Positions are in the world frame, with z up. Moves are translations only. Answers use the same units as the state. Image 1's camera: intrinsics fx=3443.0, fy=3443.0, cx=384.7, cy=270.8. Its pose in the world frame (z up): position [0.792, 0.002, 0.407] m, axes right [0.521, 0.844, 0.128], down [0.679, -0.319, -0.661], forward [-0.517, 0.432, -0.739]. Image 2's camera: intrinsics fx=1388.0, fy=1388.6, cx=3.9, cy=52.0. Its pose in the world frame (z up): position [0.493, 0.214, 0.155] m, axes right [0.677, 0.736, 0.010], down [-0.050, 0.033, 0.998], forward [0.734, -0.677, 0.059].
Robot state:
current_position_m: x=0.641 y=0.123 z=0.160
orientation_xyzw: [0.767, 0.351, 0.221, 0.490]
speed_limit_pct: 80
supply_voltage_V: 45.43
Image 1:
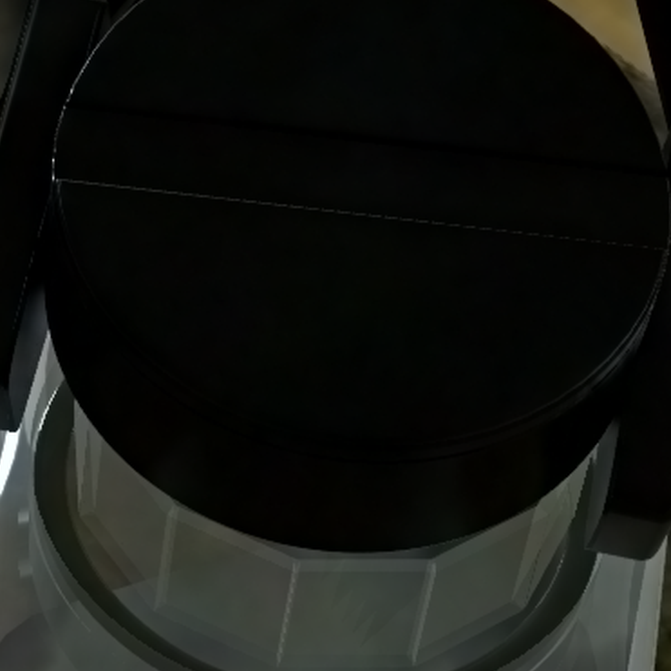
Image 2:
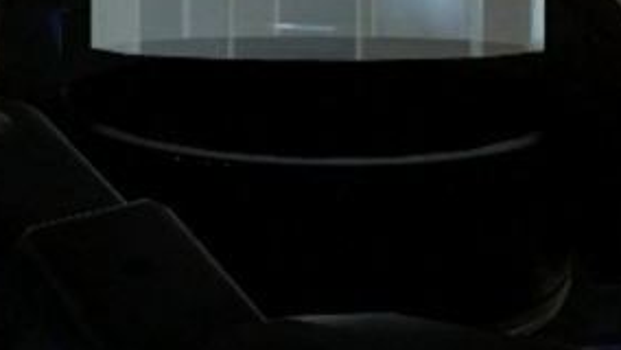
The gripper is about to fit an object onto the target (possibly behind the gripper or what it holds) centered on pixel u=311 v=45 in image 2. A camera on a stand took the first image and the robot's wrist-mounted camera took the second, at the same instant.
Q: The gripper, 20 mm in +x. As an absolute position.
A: x=0.661 y=0.123 z=0.160
